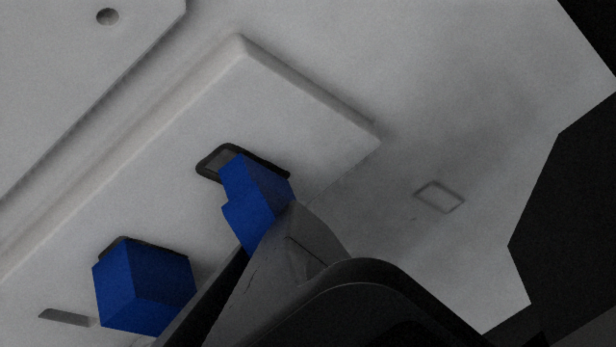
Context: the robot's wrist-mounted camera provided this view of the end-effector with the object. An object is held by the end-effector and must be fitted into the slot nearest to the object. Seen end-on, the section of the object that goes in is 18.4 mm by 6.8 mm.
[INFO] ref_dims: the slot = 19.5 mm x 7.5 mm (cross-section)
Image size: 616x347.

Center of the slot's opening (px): [244, 172]
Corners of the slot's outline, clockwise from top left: [202, 168], [225, 147], [283, 176], [260, 194]
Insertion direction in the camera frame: [-0.31, -0.74, 0.59]
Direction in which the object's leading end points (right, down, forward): [-0.35, -0.75, 0.57]
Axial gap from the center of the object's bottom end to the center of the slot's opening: 2.4 mm
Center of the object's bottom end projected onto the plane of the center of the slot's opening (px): [251, 168]
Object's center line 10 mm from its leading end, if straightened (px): [266, 210]

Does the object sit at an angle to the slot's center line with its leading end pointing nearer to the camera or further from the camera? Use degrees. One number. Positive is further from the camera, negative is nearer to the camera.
-2

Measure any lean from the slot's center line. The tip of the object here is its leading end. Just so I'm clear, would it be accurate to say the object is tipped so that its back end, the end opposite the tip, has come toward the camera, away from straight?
No

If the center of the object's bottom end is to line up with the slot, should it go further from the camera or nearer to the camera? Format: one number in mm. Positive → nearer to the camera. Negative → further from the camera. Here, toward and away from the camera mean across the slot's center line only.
-0.6

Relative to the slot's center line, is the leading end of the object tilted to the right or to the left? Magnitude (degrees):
Left, 2 degrees

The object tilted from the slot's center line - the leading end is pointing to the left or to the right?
Left

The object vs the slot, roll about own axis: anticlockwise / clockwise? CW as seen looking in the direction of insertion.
Clockwise

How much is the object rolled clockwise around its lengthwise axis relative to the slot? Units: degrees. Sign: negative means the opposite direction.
5
